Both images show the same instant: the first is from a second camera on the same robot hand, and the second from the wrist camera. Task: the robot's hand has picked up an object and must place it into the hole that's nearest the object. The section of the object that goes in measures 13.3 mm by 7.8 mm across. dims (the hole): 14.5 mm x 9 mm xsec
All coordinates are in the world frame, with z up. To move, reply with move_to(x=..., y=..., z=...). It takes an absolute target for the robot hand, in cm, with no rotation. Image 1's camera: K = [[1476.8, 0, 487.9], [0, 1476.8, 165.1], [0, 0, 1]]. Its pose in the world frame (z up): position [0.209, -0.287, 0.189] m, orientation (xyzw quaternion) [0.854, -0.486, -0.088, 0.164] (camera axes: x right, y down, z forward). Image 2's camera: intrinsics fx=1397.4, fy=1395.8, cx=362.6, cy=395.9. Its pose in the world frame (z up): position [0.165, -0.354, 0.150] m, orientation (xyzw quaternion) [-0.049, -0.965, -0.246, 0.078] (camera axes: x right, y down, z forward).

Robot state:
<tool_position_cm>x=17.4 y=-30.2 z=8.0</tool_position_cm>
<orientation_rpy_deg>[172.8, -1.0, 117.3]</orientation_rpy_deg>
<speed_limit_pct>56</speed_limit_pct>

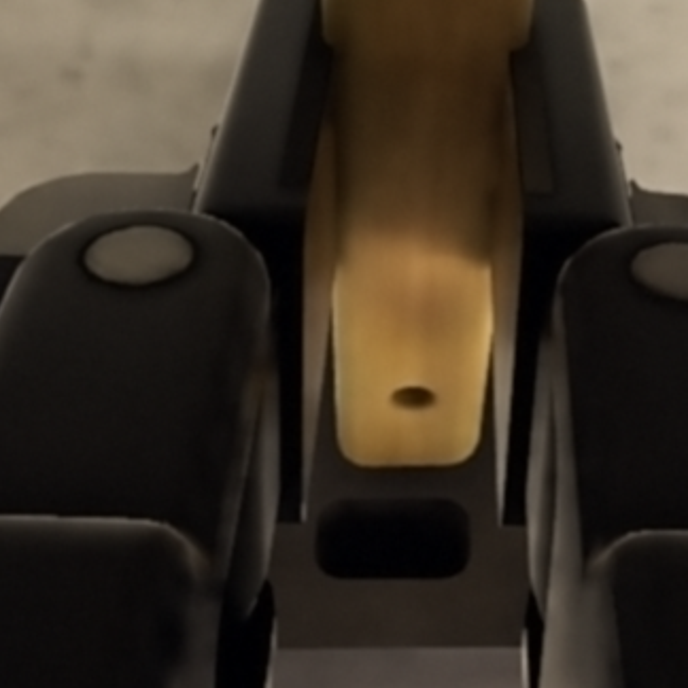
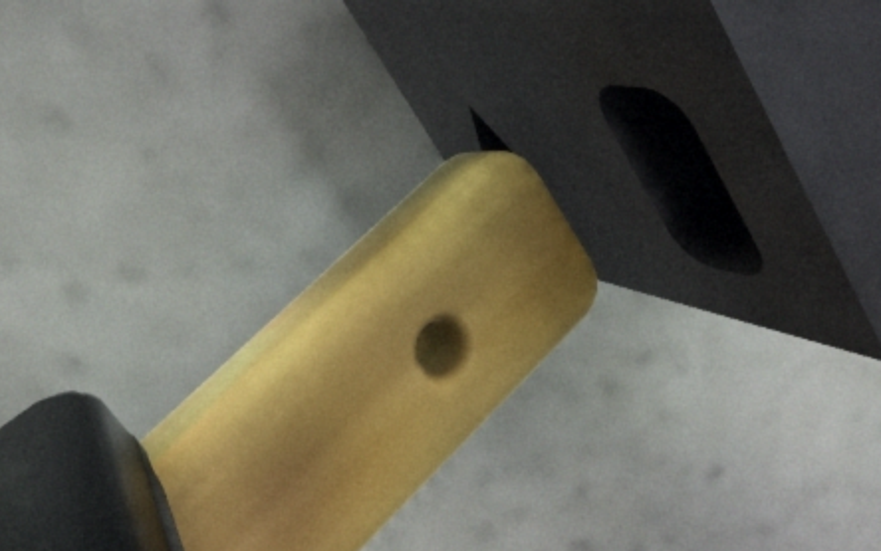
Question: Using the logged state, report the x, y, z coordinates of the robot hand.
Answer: x=17.4 y=-30.2 z=8.0

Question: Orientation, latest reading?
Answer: [172.8, -1.0, 117.3]

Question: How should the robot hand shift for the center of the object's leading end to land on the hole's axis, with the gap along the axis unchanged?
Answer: move_to(x=17.1, y=-30.2, z=8.7)
